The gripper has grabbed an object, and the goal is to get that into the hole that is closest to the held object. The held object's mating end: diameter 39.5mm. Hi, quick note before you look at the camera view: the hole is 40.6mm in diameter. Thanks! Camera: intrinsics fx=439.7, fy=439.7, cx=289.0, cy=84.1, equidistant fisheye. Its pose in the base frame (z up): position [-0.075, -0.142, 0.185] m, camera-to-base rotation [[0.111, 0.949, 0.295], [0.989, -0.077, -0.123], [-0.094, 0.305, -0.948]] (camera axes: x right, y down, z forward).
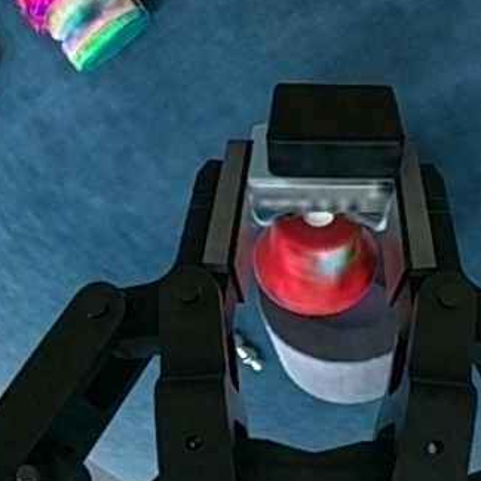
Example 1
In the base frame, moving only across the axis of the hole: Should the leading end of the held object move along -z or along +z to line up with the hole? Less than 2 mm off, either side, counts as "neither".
-z

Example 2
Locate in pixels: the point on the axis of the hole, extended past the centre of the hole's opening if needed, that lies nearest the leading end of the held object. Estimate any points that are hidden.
(345, 250)

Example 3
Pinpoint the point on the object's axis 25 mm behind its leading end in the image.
(318, 217)

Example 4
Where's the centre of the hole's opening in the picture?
(347, 280)

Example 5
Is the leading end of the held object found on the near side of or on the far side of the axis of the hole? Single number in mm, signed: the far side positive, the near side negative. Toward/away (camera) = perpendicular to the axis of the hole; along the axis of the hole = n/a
-4

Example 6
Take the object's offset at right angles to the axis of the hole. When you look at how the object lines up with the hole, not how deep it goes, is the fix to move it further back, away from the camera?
Yes

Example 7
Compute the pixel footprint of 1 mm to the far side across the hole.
2.3

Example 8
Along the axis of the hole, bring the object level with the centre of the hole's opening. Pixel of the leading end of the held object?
(320, 293)

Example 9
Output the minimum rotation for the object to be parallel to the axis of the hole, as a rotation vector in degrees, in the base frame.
[2, 0, 7]

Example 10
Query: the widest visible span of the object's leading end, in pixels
119 px

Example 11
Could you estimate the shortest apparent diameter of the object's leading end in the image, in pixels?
97 px

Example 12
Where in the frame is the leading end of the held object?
(315, 264)

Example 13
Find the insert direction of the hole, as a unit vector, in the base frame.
[0.96, 0.00, -0.27]

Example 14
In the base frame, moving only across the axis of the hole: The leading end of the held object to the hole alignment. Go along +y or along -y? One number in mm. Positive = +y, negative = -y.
10

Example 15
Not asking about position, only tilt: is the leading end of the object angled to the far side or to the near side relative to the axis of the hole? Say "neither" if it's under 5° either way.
neither

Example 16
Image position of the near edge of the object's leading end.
(319, 316)
